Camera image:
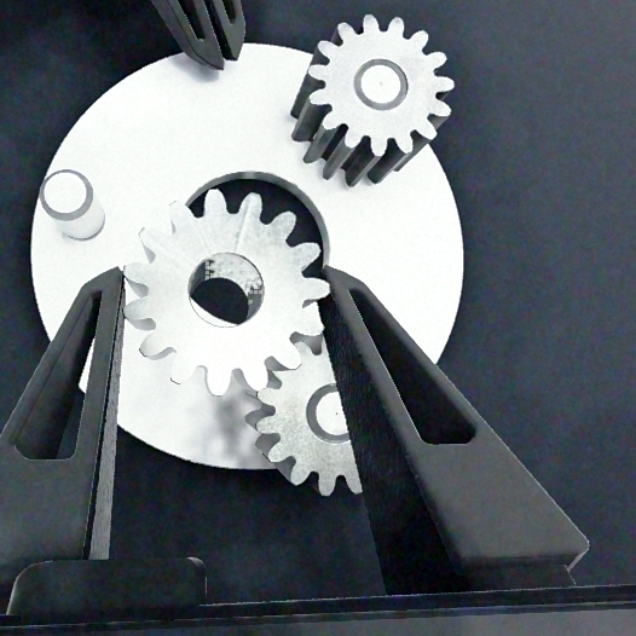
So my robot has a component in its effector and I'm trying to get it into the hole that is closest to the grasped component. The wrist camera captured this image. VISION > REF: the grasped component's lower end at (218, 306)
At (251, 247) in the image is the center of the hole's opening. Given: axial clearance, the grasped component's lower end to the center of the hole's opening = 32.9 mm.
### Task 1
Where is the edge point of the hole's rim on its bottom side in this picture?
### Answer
(252, 326)
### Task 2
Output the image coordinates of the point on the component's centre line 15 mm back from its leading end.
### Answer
(222, 297)
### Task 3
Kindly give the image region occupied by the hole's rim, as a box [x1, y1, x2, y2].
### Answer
[172, 170, 330, 325]
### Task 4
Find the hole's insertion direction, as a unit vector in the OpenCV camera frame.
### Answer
[-0.05, 0.11, 0.99]
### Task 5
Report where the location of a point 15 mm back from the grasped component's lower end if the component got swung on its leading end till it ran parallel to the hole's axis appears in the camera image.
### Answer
(223, 298)
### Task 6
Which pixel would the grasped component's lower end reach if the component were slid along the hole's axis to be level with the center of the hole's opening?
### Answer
(212, 319)
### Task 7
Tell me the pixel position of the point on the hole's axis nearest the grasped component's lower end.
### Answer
(267, 217)
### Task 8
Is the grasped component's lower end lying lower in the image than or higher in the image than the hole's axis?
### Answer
lower
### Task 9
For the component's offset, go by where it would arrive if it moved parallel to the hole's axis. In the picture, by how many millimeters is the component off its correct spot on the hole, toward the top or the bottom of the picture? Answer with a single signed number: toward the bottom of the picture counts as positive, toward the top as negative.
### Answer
+22.9 mm
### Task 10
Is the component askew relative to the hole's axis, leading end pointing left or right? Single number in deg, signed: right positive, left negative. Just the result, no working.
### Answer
0
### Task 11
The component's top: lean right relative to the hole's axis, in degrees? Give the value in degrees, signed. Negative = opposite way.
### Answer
0
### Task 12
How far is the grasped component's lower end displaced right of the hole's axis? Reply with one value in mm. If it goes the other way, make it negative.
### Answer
-12.3
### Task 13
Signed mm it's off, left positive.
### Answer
12.3 mm
